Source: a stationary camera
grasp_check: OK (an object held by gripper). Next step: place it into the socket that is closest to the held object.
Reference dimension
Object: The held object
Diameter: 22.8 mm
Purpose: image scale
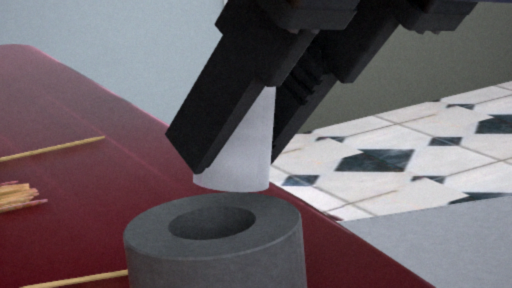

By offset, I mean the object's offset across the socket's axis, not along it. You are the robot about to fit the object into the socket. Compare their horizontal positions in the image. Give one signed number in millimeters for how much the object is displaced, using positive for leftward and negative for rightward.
-7 mm
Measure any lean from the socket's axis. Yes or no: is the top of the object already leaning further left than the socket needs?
no
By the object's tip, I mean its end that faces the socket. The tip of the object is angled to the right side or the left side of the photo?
It is angled to the left side.
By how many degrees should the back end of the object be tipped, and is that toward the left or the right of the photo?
10.5°, toward the left.
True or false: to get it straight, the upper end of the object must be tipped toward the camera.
True
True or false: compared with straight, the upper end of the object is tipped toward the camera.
False
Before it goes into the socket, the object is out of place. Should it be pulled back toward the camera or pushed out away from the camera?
Pulled back
